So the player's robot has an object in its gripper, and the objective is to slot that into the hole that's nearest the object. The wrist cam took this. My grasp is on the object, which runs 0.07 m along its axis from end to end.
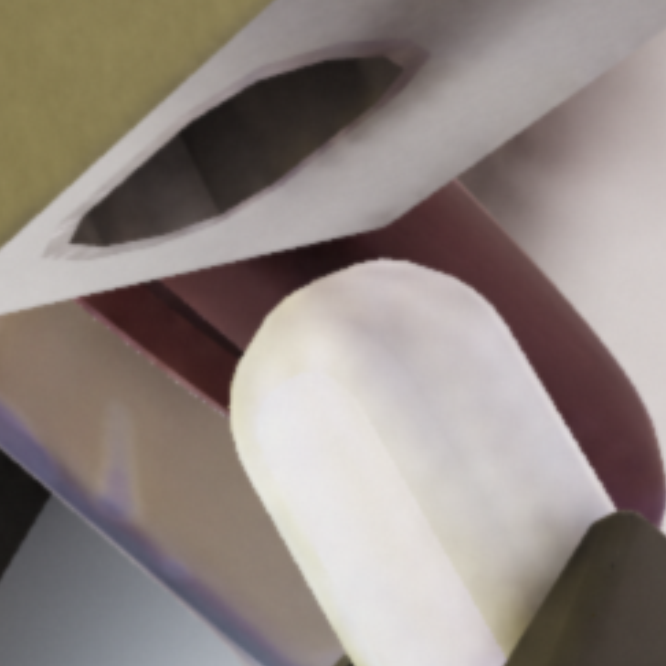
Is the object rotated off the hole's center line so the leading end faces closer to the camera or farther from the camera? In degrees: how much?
3° closer
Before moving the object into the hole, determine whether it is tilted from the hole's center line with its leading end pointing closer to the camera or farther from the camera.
closer
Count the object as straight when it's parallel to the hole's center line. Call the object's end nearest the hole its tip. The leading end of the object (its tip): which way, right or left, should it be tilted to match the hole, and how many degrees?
Right, 3°
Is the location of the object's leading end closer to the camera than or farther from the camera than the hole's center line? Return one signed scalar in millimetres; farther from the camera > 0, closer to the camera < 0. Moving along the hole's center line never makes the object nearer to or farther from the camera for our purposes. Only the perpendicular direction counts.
16
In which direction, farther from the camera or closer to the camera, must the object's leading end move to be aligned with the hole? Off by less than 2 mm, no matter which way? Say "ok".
closer
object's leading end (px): (311, 286)
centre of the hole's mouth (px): (236, 156)
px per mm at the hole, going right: 14.2
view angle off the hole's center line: 74°
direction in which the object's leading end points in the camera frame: [-0.50, -0.86, 0.13]
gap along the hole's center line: 8 mm
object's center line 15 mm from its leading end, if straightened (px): (396, 455)
